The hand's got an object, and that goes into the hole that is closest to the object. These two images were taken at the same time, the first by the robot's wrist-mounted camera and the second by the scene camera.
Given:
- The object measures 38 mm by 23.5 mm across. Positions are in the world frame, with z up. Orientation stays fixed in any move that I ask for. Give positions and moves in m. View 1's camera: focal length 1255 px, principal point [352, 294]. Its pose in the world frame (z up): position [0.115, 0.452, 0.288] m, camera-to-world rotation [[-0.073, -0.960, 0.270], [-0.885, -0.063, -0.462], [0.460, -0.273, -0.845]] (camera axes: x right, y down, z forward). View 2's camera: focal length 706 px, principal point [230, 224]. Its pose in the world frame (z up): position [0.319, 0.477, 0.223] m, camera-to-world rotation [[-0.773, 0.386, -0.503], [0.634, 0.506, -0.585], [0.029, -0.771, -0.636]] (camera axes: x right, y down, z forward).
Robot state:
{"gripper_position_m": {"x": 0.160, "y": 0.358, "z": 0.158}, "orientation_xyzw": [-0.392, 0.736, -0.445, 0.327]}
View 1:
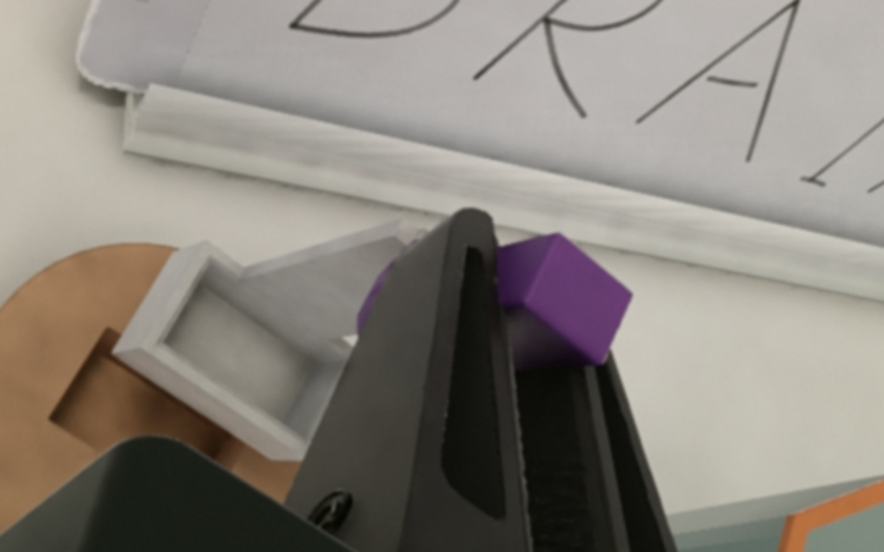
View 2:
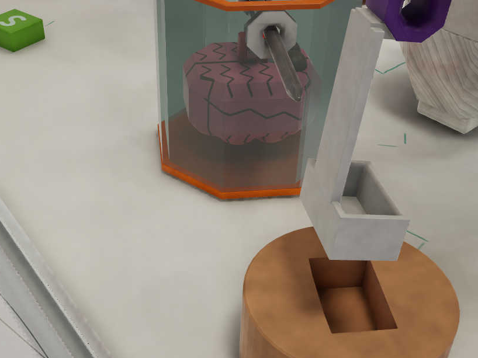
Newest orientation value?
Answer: [-0.392, 0.736, -0.445, 0.327]
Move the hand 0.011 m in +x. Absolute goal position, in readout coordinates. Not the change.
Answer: {"x": 0.171, "y": 0.358, "z": 0.158}
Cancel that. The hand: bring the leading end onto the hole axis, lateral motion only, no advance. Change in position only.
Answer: {"x": -0.006, "y": 0.002, "z": 0.000}
